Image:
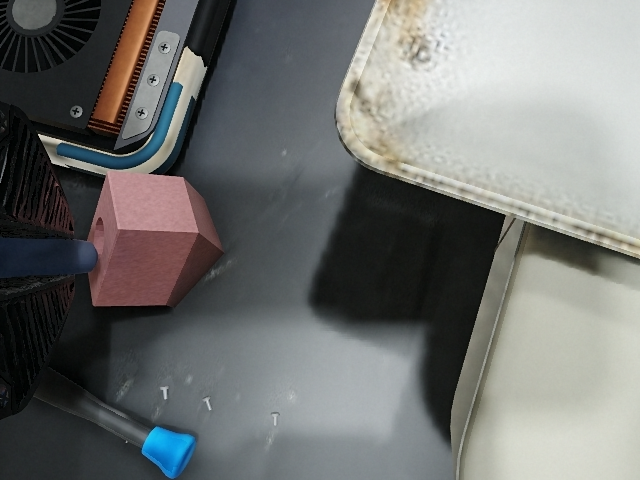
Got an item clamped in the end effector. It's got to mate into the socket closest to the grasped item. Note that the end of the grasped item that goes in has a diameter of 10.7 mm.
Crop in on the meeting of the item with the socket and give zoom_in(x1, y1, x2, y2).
zoom_in(0, 170, 150, 320)
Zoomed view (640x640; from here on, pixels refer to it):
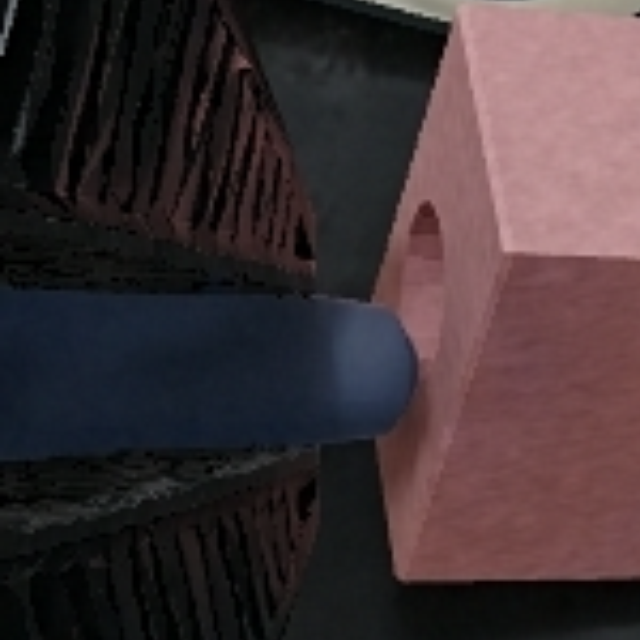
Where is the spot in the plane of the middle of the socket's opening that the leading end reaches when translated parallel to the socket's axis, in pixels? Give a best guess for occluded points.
x=429, y=371
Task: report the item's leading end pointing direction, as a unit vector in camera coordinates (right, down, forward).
[0.72, 0.02, 0.69]
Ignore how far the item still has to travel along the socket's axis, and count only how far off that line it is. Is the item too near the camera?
Yes
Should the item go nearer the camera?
No
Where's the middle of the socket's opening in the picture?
x=422, y=290
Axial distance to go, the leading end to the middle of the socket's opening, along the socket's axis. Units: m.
0.0016 m
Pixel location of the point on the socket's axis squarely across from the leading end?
x=400, y=290
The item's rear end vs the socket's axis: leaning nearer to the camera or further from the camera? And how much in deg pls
Nearer, 12 degrees
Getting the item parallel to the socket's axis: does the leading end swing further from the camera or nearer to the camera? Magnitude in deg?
Nearer, 12 degrees
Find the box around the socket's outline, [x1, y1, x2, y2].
[401, 201, 444, 380]
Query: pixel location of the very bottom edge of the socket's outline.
x=419, y=381
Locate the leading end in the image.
x=406, y=370
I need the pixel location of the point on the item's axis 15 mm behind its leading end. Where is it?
x=193, y=370
